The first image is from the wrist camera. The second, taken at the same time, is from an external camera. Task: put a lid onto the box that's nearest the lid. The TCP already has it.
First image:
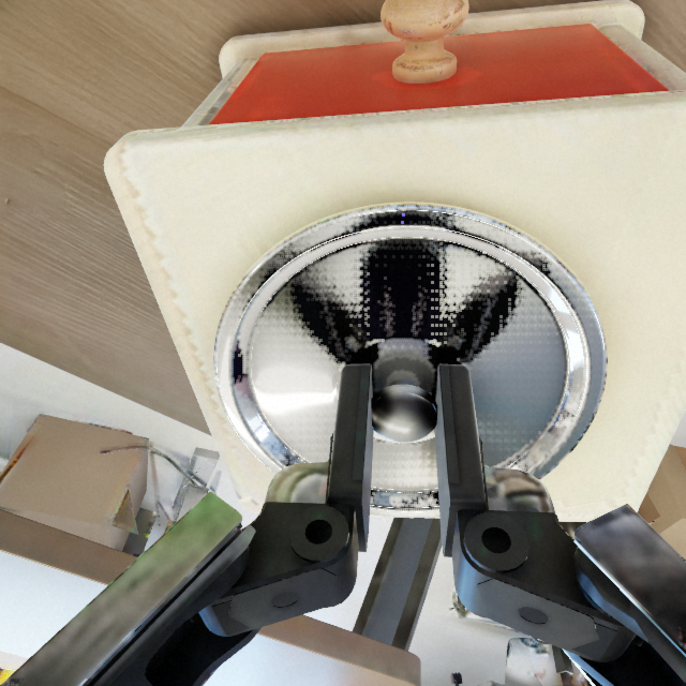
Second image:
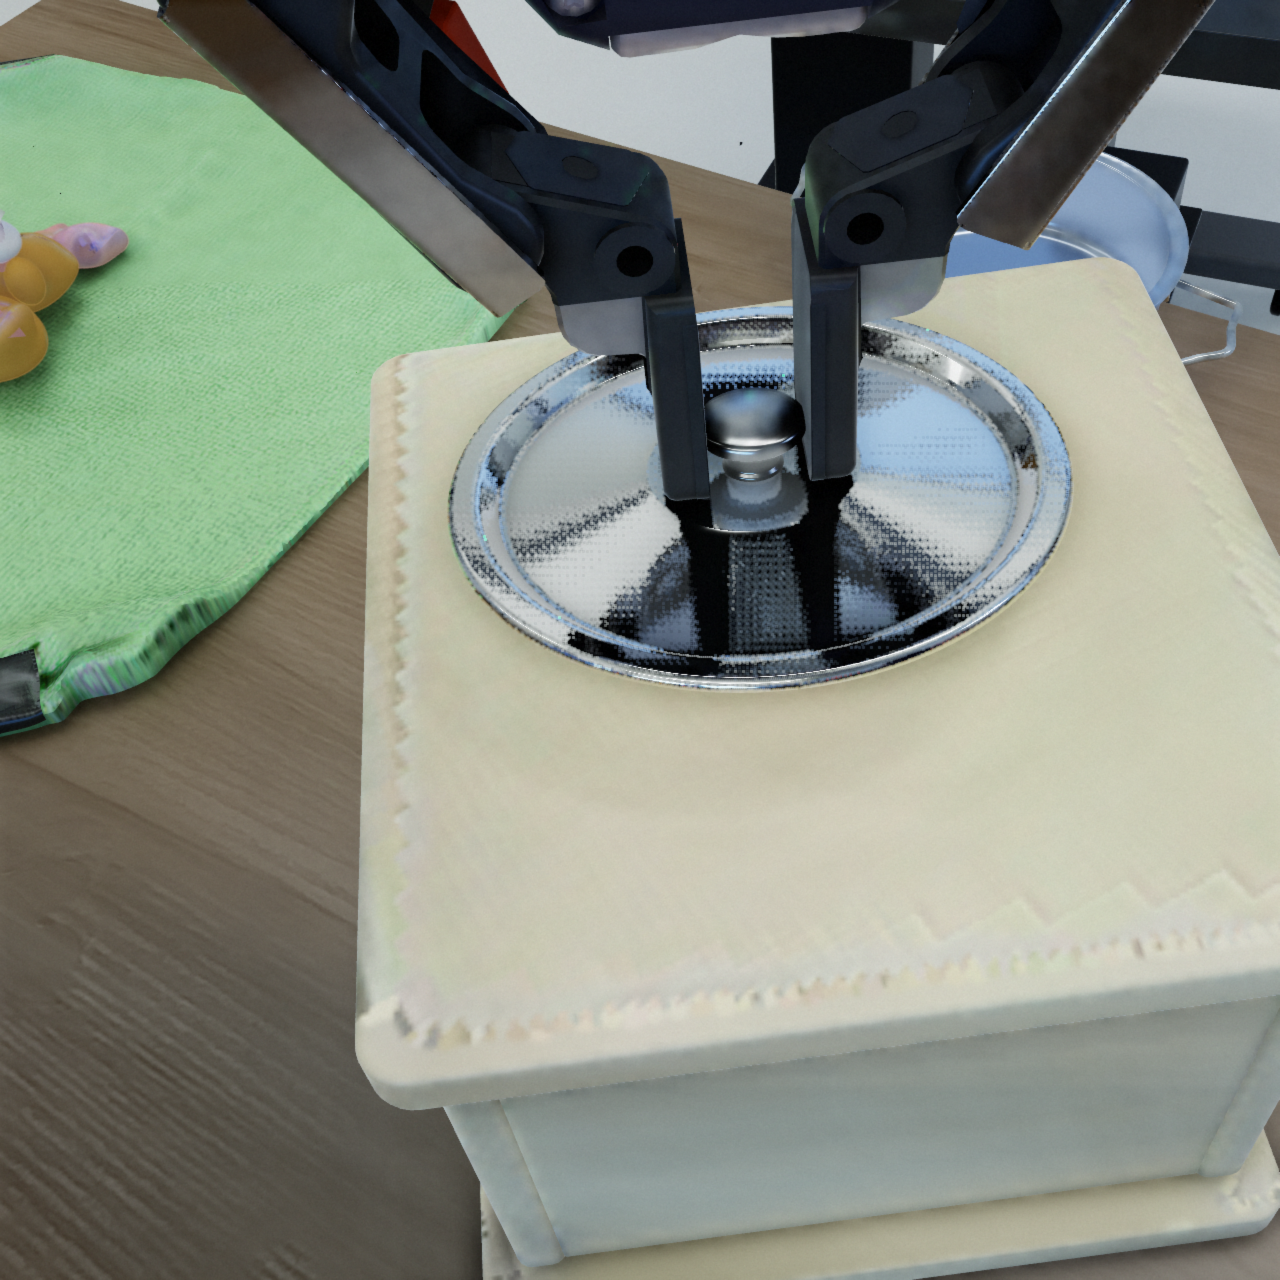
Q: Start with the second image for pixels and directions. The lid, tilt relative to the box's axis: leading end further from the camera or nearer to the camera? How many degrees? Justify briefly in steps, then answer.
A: If it were straight, the lid would be seen about 45° from end-on
It's seen about 53° from end-on
Its back end leans 53 - 45 = 8° further from the camera, so its leading end points nearer to the camera
Final answer: Nearer, 8 degrees

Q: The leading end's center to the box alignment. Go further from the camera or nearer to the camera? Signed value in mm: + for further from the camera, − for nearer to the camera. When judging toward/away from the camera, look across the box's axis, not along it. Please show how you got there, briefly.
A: The second image: leading end at (754, 485), box at (813, 590)
The first image: leading end at (402, 383), box at (429, 382)
Let g be the gap along the axis, d the offset away from the second image's camera, and s the offset to the right in the second image
s ≈ -9.0 mm
In the second image it looks 17.1 mm out along the axis: 0.66 g + 0.75 d + 0.02 s = 17.1
In the first image it looks 0.1 mm out along the axis: 0.71 g - 0.69 d + 0.12 s = 0.1
Solving: g = 13.0 mm, d = 11.6 mm
Final answer: -11.6
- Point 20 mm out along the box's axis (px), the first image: (431, 436)
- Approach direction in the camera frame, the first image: [0.09, -0.66, 0.74]
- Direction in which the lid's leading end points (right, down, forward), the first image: [0.09, -0.55, 0.83]
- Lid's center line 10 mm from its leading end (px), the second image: (751, 434)
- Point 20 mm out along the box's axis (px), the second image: (812, 504)
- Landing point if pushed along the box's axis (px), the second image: (757, 540)
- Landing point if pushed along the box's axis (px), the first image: (403, 350)

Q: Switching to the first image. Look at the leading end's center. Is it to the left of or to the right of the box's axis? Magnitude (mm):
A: Left, 7.3 mm
